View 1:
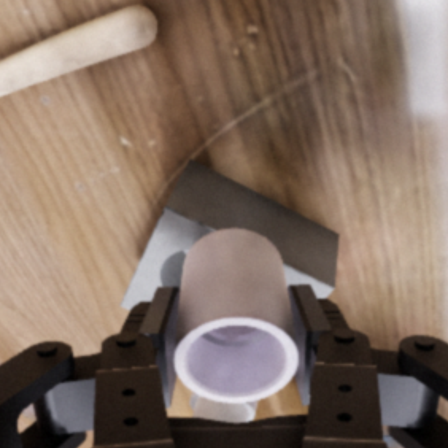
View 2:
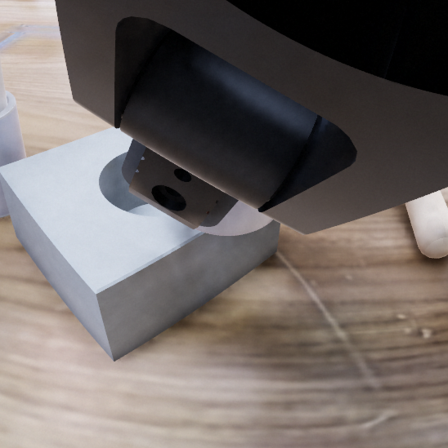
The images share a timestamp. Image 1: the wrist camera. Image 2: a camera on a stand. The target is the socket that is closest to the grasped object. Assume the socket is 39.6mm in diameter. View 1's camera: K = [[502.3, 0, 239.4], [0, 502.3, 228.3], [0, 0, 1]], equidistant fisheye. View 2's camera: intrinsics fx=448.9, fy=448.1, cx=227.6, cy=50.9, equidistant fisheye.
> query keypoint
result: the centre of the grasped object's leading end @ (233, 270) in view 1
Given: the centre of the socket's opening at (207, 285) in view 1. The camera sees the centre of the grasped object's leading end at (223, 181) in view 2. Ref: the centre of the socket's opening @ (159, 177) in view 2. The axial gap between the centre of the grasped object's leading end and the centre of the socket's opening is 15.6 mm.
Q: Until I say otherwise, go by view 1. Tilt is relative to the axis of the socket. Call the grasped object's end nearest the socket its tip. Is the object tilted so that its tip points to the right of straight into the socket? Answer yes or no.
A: no
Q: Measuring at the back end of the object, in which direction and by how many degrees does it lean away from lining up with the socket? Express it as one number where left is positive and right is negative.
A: -10°
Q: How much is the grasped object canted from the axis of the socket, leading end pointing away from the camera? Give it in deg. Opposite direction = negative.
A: 13
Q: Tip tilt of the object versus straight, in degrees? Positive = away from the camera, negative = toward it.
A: +13°
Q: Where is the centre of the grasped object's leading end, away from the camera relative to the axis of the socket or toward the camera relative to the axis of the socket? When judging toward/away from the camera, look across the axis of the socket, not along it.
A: toward
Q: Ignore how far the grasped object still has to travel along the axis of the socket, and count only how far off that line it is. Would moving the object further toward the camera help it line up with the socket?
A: No
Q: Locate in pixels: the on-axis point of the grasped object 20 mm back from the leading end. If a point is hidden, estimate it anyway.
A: (234, 308)
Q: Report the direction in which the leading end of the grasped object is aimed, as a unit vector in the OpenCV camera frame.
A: [-0.03, -0.51, 0.86]
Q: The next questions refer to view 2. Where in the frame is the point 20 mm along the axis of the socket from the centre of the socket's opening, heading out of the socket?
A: (157, 123)
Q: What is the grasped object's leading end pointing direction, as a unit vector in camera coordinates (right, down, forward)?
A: [-0.11, 0.81, 0.57]
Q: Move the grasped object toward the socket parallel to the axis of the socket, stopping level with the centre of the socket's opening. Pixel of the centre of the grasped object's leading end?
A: (222, 225)
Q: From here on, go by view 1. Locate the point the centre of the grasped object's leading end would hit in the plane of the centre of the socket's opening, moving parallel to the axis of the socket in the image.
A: (242, 240)
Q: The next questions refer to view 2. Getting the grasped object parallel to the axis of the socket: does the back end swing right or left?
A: left
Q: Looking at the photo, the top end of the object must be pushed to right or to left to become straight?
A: left
